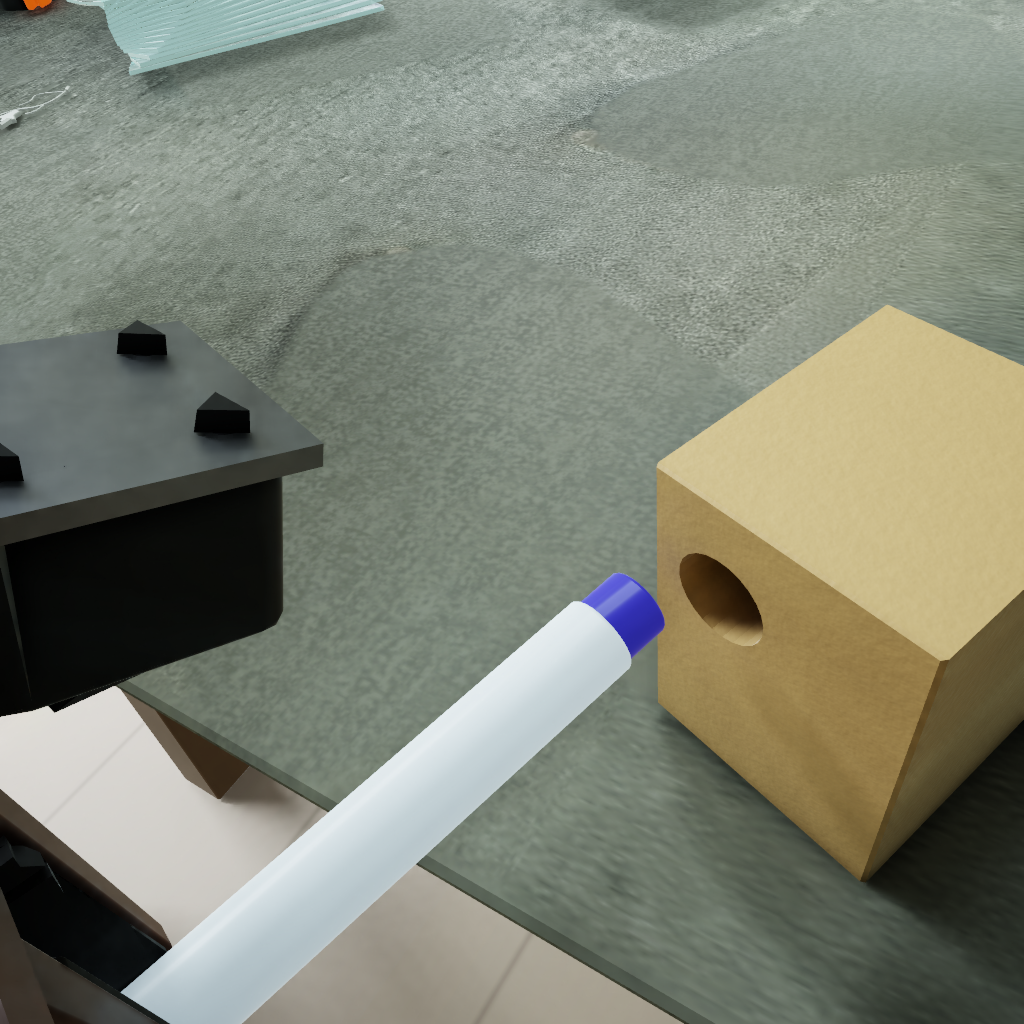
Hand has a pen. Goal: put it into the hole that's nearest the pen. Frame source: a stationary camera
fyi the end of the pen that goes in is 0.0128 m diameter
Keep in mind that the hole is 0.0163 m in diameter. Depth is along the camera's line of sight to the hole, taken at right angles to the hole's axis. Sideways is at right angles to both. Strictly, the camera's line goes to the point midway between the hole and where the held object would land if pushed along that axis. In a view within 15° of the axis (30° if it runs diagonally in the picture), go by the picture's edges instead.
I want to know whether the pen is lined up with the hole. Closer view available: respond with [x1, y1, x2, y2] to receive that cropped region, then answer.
[350, 220, 930, 800]
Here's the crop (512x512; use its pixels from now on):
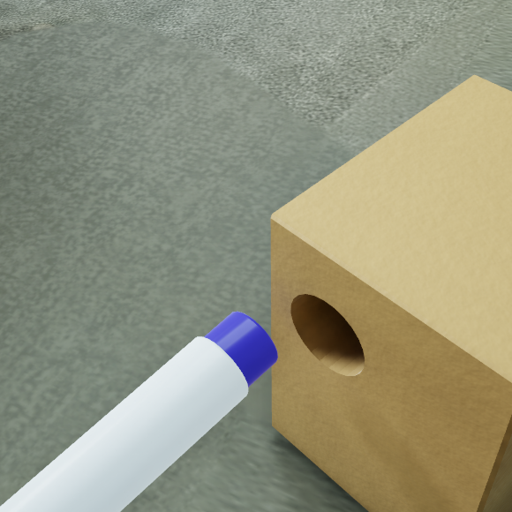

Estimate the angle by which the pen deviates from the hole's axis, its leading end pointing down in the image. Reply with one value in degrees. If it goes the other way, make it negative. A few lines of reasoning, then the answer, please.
Leading end at (255, 335)
30 mm back along its center line: (123, 452)
If it were straight, that would be at (117, 440)
The difference has a component of 13.7 px down in the image
At about 6.39 px/mm, that's 13.7 / 6.39 = 2.1 mm
Its rear end leans asin(2.1 / 30) = 4° that way, so its leading end points up in the image
Answer: -4

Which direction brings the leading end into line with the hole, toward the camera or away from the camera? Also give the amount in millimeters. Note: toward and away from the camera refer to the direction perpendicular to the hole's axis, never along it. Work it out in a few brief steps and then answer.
Leading end at (255, 335), hole at (326, 335)
Gap along the axis ≈ 7.8 mm
Pushed straight in, it lands at (288, 311)
Its miss has a component of 14.5 px away from the camera
Scale that way ≈ 2.78 px/mm
Offset = 14.5 / 2.78 = 5.2 mm
Answer: Toward, 5.2 mm

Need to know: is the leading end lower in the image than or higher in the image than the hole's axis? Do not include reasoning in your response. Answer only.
Higher

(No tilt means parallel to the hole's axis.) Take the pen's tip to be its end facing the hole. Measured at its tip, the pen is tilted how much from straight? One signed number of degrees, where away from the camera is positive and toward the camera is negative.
-5°

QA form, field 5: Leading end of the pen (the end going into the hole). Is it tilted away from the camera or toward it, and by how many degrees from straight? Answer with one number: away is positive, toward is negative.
-5°
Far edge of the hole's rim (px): (307, 348)
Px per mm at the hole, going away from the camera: 2.9
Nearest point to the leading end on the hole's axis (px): (293, 361)
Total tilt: 6°
